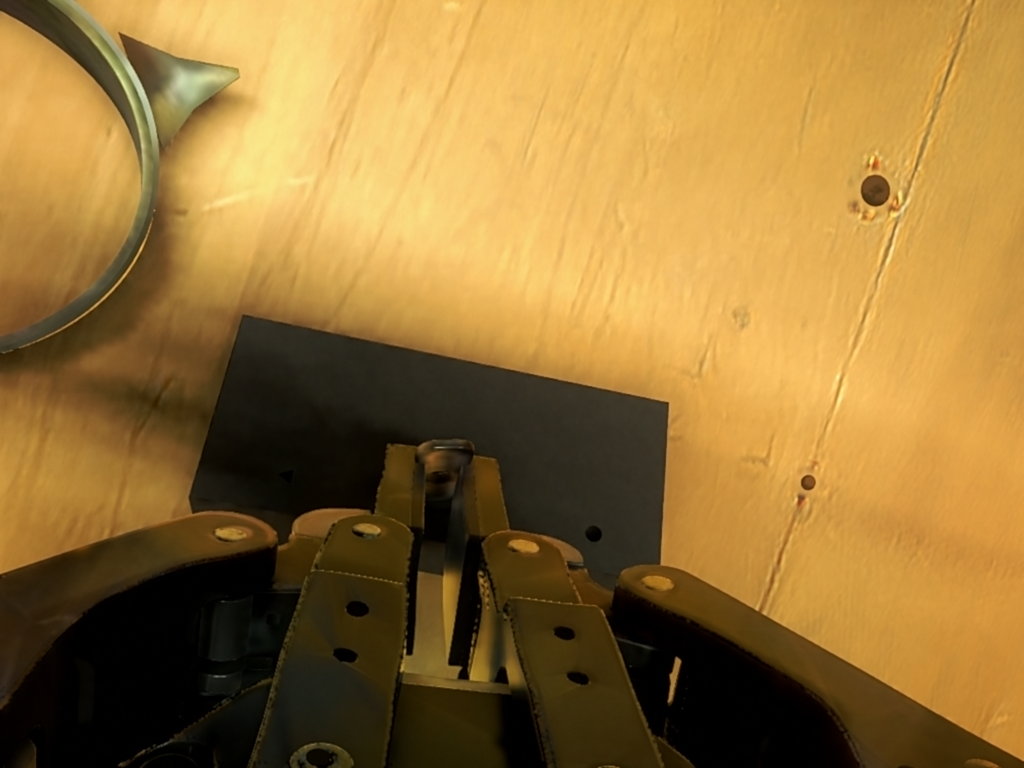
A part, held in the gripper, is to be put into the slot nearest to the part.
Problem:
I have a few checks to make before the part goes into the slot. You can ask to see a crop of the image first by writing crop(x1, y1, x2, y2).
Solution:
crop(350, 400, 530, 580)
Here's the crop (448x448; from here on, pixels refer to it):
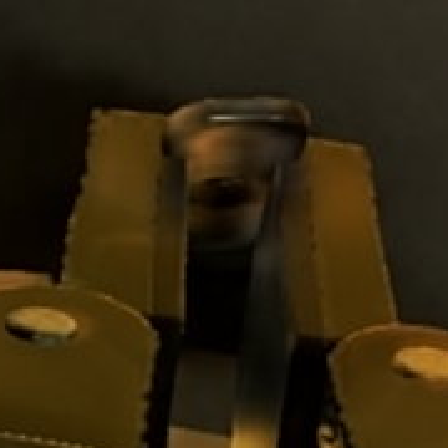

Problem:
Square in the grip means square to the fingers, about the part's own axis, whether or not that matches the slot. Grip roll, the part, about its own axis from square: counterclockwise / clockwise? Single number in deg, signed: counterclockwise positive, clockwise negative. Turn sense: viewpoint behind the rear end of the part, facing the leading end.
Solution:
10
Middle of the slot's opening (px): (232, 262)
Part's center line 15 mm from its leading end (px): (226, 168)
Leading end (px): (201, 242)
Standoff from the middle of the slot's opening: 2.1 mm
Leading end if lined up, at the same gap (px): (235, 252)
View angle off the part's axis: 21°
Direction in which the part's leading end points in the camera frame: [-0.19, 0.45, 0.87]

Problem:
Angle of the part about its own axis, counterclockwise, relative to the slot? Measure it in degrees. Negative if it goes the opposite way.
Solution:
13

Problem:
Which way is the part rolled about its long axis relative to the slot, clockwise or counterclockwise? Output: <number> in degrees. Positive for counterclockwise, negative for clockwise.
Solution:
13

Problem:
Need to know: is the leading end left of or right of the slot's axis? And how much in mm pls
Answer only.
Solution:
2.7 mm left

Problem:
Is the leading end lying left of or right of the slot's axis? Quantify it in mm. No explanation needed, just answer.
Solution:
2.7 mm left
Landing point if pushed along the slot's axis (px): (198, 251)
